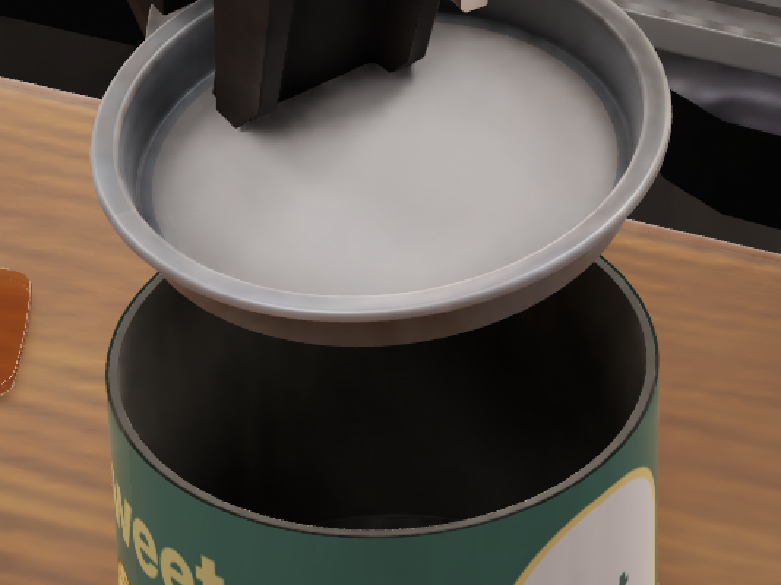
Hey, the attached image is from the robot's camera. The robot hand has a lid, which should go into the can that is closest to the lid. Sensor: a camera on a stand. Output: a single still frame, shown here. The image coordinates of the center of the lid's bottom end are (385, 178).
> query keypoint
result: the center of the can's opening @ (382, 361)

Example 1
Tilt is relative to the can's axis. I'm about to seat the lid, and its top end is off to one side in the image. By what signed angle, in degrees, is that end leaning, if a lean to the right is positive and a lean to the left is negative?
-4°
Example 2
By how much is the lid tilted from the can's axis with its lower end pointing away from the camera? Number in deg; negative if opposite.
3
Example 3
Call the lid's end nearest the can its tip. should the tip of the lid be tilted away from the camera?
no
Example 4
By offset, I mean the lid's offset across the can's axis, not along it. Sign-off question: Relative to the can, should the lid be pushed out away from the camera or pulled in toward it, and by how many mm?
In toward the camera, 5.5 mm
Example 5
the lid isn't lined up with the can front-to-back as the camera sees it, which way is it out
back, away from the camera
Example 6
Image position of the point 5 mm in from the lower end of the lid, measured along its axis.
(381, 145)
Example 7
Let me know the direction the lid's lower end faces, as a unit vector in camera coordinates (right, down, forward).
[0.13, 0.76, 0.64]
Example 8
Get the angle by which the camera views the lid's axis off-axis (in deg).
51
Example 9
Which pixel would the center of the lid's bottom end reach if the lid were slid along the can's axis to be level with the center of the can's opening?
(390, 332)
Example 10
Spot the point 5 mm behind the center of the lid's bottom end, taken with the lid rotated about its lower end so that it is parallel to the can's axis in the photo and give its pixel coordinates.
(384, 143)
